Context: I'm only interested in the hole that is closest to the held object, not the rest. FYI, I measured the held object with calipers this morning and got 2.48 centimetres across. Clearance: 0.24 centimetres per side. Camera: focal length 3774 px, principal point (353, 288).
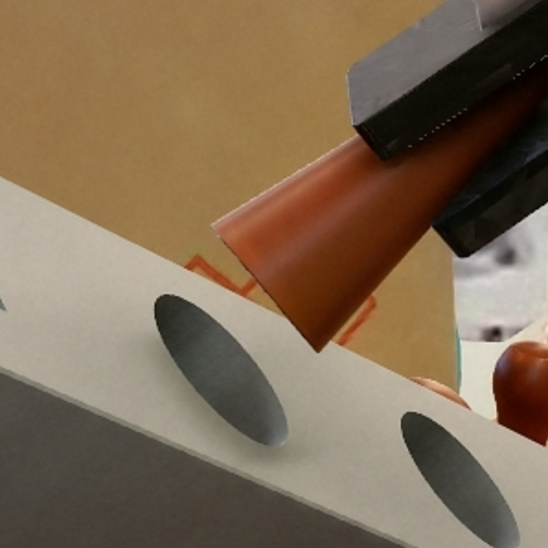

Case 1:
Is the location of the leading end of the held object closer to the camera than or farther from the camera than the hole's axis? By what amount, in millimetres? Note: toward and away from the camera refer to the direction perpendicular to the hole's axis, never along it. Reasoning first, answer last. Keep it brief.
Leading end at (263, 290), hole at (221, 369)
Gap along the axis ≈ 19.5 mm
Pushed straight in, it lands at (169, 371)
Its miss has a component of 40.7 px closer to the camera
Scale that way ≈ 2.22 px/mm
Offset = 40.7 / 2.22 = 18.3 mm
Answer: Closer, 18.3 mm
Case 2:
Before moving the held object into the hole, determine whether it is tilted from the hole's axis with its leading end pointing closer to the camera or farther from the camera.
Closer
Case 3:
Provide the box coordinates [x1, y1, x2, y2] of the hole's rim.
[154, 294, 287, 446]
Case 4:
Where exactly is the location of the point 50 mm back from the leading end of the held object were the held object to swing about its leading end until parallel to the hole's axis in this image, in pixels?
(515, 73)
